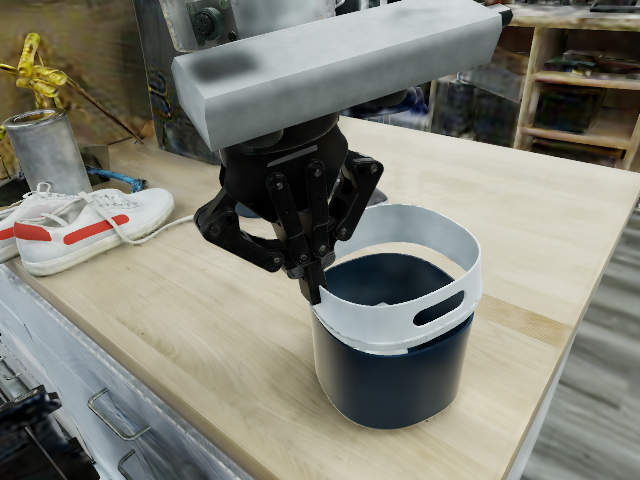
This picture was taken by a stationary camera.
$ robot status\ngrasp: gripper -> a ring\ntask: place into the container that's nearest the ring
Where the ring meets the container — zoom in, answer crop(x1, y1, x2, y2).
crop(260, 140, 590, 470)
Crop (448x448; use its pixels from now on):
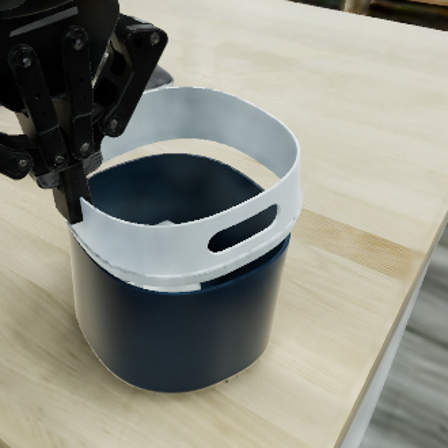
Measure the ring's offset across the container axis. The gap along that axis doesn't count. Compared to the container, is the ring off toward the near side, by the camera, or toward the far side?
Toward the near side, 20.7 mm.
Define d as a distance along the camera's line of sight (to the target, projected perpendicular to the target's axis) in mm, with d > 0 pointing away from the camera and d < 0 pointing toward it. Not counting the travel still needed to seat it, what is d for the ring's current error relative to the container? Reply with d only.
-20.7
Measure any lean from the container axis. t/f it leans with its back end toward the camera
true
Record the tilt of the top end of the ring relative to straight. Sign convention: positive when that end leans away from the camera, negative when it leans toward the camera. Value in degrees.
-1.6°
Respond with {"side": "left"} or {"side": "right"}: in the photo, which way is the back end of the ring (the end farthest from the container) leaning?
{"side": "left"}
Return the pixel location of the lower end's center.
[175, 201]
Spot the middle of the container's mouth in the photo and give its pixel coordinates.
[174, 213]
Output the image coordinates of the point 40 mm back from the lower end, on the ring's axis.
[171, 146]
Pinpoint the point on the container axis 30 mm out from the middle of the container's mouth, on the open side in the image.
[176, 175]
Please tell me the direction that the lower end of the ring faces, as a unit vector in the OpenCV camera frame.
[0.14, 0.84, 0.53]
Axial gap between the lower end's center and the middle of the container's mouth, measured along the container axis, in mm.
25.9 mm
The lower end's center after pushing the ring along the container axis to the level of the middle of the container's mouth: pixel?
[174, 234]
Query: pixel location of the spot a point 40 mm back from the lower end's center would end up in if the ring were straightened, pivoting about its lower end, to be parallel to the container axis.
[178, 145]
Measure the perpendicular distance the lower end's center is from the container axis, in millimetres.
20.7 mm
